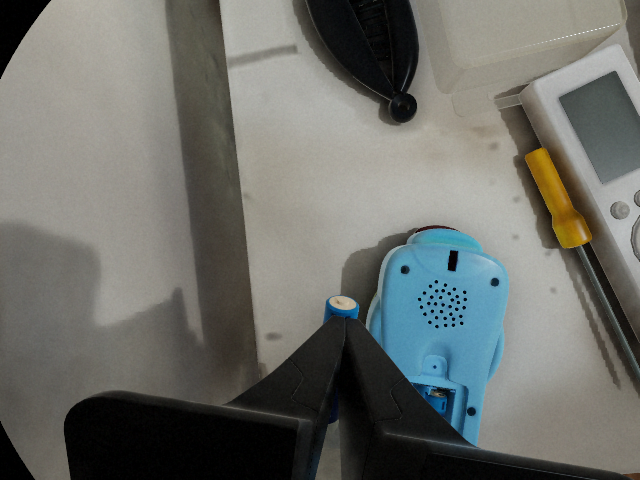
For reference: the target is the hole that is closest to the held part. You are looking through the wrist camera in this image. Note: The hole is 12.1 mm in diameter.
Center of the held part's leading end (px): (324, 413)
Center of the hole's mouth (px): (322, 419)
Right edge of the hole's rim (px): (338, 423)
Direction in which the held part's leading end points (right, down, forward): [-0.12, 0.93, 0.33]
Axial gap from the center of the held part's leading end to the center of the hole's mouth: 5.6 mm
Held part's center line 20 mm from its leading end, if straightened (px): (331, 375)
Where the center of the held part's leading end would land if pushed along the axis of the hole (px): (322, 423)
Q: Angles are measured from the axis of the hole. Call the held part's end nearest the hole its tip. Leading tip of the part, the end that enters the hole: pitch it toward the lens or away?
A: Away
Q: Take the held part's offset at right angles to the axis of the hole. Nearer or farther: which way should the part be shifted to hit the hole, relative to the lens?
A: Farther
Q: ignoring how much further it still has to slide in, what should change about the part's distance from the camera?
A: make it farther
